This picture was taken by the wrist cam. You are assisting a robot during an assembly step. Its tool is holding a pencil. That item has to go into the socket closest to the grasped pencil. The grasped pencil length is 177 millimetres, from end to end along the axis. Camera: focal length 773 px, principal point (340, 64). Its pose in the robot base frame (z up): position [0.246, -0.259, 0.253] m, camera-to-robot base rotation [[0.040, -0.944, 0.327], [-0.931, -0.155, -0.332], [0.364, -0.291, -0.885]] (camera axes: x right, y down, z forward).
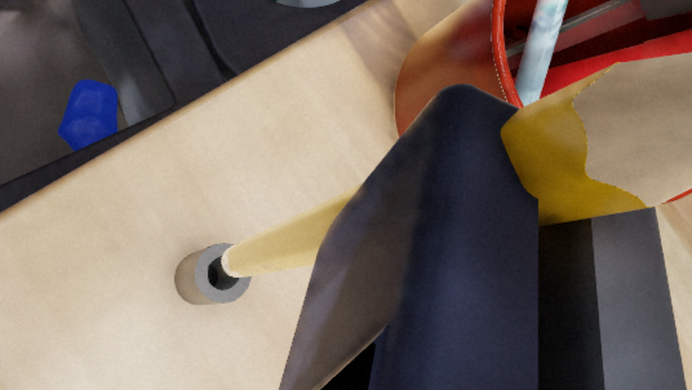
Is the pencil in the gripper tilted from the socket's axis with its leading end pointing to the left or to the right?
Right

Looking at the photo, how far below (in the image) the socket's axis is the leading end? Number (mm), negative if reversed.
-0.9

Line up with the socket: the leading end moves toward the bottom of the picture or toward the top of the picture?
Down

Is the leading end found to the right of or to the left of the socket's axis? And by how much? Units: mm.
Left, 4.6 mm

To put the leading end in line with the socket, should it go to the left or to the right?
Right

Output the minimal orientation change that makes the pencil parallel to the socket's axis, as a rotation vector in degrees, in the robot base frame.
[6, 2, 0]

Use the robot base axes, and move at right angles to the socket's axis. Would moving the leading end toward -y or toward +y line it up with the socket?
-y

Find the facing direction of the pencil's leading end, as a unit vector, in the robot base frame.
[0.03, -0.11, -0.99]

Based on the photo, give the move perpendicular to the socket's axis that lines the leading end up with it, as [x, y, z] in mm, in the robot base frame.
[-0.7, -4.7, 0.0]

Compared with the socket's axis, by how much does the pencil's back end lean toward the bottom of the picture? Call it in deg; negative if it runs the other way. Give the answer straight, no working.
1
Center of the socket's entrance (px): (223, 272)
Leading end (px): (237, 261)
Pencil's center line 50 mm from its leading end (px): (275, 248)
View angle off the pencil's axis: 8 degrees
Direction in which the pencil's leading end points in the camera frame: [-0.26, 0.28, 0.92]

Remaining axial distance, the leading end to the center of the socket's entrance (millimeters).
Unclear from nearly end-on: probably 15 to 38 mm. A side view would help.
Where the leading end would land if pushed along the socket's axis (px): (207, 269)
